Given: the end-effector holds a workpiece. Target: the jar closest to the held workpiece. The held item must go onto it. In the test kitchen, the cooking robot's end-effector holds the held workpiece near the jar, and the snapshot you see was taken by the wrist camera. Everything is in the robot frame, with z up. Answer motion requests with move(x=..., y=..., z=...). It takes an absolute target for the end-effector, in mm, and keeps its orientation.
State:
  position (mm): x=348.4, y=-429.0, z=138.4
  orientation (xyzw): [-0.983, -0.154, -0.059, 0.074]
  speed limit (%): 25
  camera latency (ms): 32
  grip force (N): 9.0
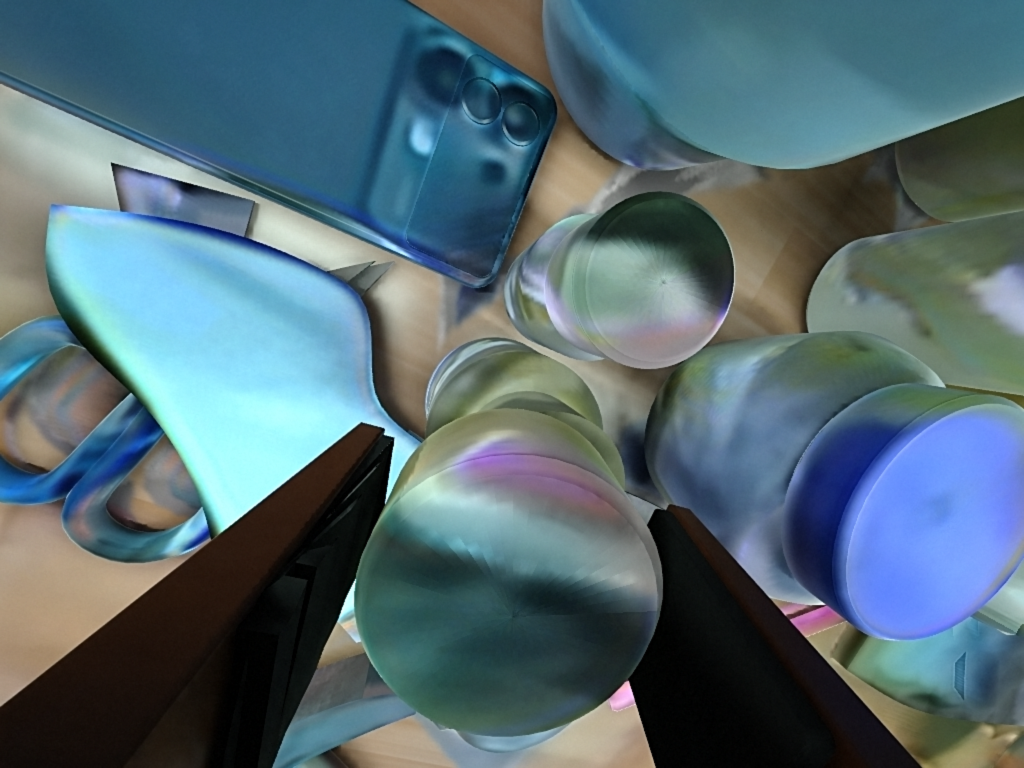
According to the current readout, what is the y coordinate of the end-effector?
-429.0 mm
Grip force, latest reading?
9.0 N
